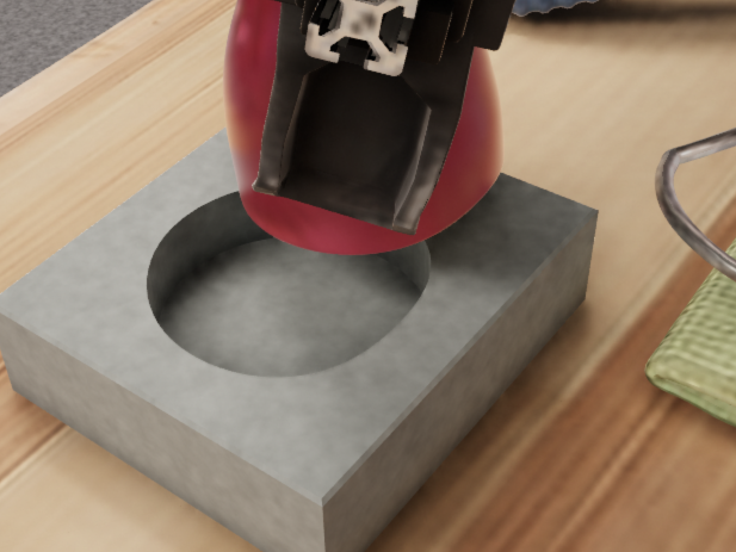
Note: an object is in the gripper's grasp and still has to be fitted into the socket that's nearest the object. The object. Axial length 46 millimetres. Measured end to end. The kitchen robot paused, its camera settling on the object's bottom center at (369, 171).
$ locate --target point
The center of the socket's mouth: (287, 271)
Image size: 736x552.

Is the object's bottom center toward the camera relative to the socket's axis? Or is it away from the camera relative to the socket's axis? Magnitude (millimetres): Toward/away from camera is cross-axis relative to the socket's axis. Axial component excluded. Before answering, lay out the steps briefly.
Bottom at (369, 171), socket at (287, 271)
Gap along the axis ≈ 5.5 mm
Pushed straight in, it lands at (370, 199)
Its miss has a component of 68.2 px away from the camera
Scale that way ≈ 4.15 px/mm
Offset = 68.2 / 4.15 = 16.4 mm
Final answer: 16.4 mm away
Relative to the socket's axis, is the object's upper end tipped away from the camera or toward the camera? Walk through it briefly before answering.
If it were straight, the object would be seen about 53° from end-on
It's seen about 56° from end-on
Its upper end leans 56 - 53 = 3° away from the camera, so its bottom points toward the camera
Final answer: away
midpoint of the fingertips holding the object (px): (366, 113)
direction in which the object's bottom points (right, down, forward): [0.15, 0.76, 0.63]
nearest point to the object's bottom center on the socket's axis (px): (285, 243)
